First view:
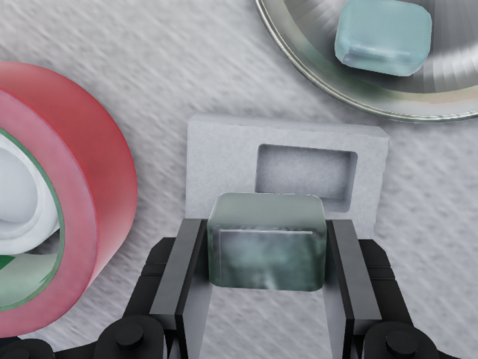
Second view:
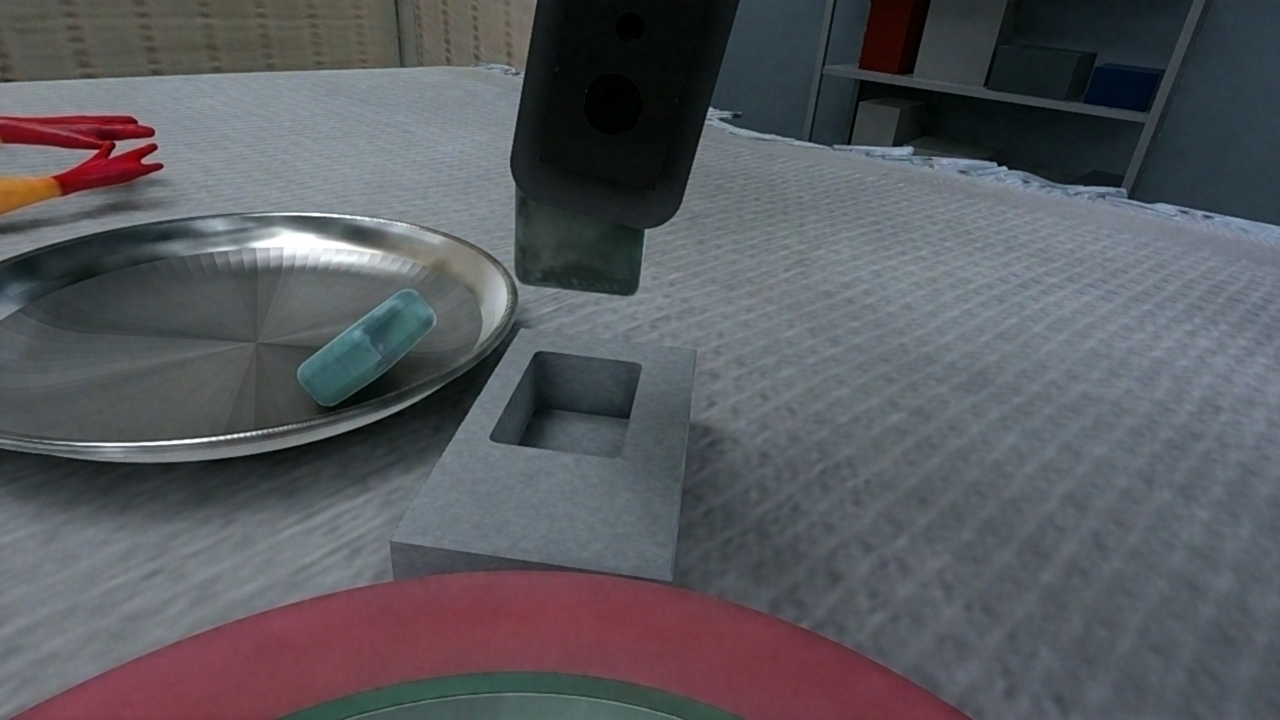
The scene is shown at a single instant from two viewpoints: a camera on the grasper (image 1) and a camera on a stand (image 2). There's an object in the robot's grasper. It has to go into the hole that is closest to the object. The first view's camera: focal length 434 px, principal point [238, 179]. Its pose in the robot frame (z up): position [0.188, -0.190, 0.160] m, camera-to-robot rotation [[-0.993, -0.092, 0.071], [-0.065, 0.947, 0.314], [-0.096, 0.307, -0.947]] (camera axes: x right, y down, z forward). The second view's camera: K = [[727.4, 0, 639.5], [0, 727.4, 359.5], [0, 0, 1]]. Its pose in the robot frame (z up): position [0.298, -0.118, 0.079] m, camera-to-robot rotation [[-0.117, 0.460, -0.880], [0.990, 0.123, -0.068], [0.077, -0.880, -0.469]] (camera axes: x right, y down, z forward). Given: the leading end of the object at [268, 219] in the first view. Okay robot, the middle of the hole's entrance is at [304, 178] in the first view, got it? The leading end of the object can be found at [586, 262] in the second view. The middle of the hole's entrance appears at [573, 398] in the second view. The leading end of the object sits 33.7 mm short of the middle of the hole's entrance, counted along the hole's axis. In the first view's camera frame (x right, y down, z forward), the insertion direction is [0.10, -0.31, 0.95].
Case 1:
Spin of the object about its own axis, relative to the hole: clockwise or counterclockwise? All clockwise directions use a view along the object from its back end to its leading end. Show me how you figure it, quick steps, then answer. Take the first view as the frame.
Across its leading end, its midline runs from [222, 217] to [316, 221]
Matched to the hole, that would run from [222, 215] to [316, 224]
So it's rolled about 4° counterclockwise
Answer: counterclockwise

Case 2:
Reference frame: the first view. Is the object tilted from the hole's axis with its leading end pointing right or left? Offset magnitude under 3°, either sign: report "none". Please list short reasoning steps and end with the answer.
Leading end at [268, 219]
20 mm back along its center line: [266, 250]
If it were straight, that would be at [266, 249]
The difference has a component of 0.3 px left
At about 3.79 px/mm, that's 0.3 / 3.79 = 0.1 mm
Its back end leans asin(0.1 / 20) = 0° that way
Answer: none

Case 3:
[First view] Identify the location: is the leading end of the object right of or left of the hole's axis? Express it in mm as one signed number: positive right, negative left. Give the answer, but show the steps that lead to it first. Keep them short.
Leading end at [268, 219], hole at [304, 178]
Gap along the axis ≈ 33.7 mm
Pushed straight in, it lands at [271, 184]
Its miss has a component of 32.9 px left
Scale that way ≈ 2.66 px/mm
Offset = 32.9 / 2.66 = 12.4 mm
Answer: -12.4

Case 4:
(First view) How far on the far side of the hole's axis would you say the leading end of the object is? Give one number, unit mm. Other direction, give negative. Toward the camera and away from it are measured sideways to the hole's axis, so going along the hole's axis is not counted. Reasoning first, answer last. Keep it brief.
The first view: leading end at [268, 219], hole at [304, 178]
The second view: leading end at [586, 262], hole at [573, 398]
Let g be the gap along the axis, d the offset away from the first view's camera, and s the offset to the right in the first view
s ≈ -12.4 mm
In the first view it looks 10.8 mm out along the axis: 0.31 g + 0.94 d + 0.12 s = 10.8
In the second view it looks 22.3 mm out along the axis: 0.85 g - 0.02 d + 0.52 s = 22.3
Solving: g = 33.9 mm, d = 1.9 mm
Answer: 1.9

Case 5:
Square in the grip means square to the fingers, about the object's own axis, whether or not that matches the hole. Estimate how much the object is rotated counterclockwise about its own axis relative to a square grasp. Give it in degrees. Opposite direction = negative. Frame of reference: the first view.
-1
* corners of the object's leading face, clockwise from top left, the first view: [222, 190], [317, 193], [314, 248], [223, 244]
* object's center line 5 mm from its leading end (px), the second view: [588, 233]
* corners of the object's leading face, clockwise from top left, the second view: [545, 228], [646, 239], [637, 303], [513, 290]
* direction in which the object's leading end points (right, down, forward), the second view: [-0.09, 0.88, 0.47]
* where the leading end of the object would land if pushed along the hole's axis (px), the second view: [579, 433]

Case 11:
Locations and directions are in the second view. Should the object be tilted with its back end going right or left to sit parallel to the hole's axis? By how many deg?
left, 1°
